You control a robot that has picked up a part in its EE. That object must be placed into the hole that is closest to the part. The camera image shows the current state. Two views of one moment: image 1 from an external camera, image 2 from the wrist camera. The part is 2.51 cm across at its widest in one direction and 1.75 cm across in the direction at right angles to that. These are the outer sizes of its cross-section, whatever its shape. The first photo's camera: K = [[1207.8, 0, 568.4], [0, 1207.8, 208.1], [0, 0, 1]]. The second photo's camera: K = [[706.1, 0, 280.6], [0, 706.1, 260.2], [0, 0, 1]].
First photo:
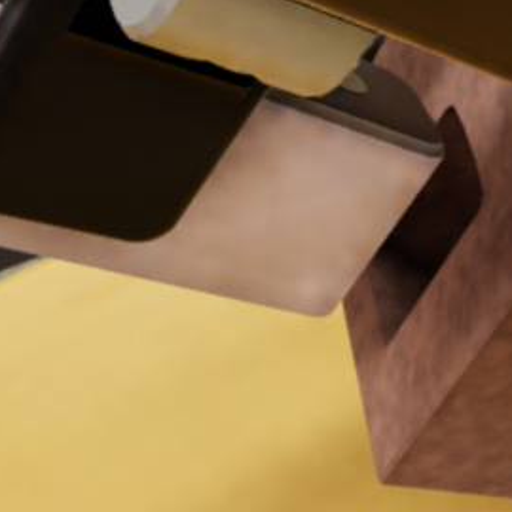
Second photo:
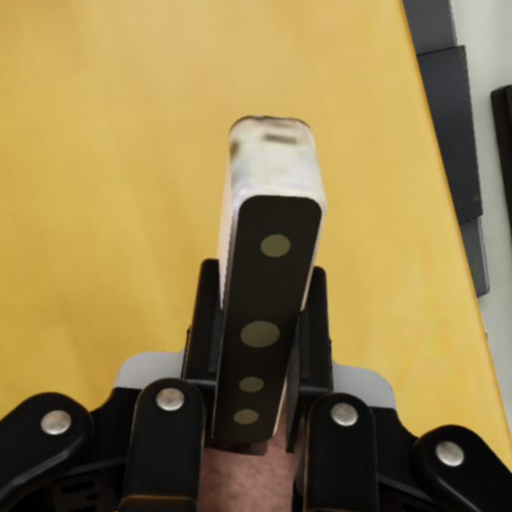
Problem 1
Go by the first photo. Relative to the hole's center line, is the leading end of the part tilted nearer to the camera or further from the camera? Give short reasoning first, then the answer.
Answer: Leading end at (378, 198)
10 mm back along its center line: (306, 175)
If it were straight, that would be at (298, 178)
The difference has a component of 5.3 px nearer to the camera
At about 3.17 px/mm, that's 5.3 / 3.17 = 1.7 mm
Its rear end leans asin(1.7 / 10) = 10° that way, so its leading end points further from the camera
Answer: further

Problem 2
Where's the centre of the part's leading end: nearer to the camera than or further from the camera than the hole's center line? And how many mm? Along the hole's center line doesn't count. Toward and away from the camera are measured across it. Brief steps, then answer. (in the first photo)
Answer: The first photo: leading end at (378, 198), hole at (419, 223)
The second photo: leading end at (238, 404), hole at (235, 415)
Let g be the gap along the axis, d the offset away from the first photo's camera, and s the offset downward in the first photo
s ≈ -1.7 mm
In the first photo it looks 5.3 mm out along the axis: 0.9 g + 0.44 d = 5.3
In the second photo it looks 0.0 mm across the axis (right is positive): 0.69 d - 0.73 s = 0.0
Solving: g = 6.8 mm, d = -1.8 mm
Answer: nearer, 1.8 mm

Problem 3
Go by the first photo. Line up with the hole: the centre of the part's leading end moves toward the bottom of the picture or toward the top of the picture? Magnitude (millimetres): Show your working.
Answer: Leading end at (378, 198), hole at (419, 223)
Gap along the axis ≈ 6.7 mm
Pushed straight in, it lands at (429, 210)
Its miss has a component of 14.3 px toward the top of the picture
Scale that way ≈ 8.33 px/mm
Offset = 14.3 / 8.33 = 1.7 mm
Answer: down, 1.7 mm

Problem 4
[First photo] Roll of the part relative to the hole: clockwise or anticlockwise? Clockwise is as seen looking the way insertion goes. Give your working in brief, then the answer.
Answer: Across its leading end, its midline runs from (324, 275) to (435, 116)
Matched to the hole, that would run from (321, 267) to (439, 124)
So it's rolled about 7° anticlockwise
Answer: anticlockwise

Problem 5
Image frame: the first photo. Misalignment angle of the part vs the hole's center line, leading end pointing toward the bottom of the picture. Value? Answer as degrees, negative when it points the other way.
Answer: +3
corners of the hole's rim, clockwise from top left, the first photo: (453, 96), (488, 197), (385, 350), (361, 244)
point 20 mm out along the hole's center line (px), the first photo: (261, 185)
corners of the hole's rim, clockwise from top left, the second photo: (206, 376), (268, 387), (267, 458), (197, 447)
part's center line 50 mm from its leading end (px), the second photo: (259, 269)
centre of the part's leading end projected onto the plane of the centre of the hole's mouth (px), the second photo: (233, 421)

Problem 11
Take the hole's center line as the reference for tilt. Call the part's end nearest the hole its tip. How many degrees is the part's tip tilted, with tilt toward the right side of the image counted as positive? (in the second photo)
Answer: 4°

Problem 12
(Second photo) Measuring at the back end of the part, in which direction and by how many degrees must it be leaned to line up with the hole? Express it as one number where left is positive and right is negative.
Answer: -4°

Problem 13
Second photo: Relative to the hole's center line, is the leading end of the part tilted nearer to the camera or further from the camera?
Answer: further

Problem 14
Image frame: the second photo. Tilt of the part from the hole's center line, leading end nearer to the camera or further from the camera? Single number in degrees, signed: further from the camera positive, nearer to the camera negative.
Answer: +9
